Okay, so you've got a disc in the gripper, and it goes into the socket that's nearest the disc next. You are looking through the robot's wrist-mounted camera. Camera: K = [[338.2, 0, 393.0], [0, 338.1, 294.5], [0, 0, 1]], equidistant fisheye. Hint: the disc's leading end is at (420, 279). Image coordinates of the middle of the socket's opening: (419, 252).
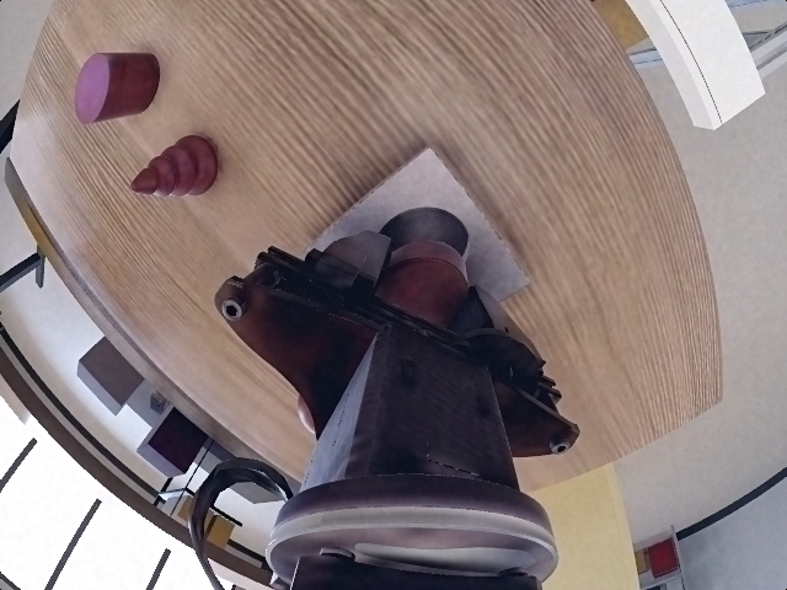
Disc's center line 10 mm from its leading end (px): (418, 291)
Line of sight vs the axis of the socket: 24°
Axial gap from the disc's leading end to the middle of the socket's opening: 1.7 mm
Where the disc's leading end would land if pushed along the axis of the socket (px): (420, 277)
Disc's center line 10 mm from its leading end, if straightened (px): (418, 291)
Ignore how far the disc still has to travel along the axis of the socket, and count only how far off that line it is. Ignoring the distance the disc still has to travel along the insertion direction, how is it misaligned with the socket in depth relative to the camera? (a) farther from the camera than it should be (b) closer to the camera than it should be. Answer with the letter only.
a
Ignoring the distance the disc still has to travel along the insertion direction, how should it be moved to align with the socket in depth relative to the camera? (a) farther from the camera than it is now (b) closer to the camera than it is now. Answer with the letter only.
b
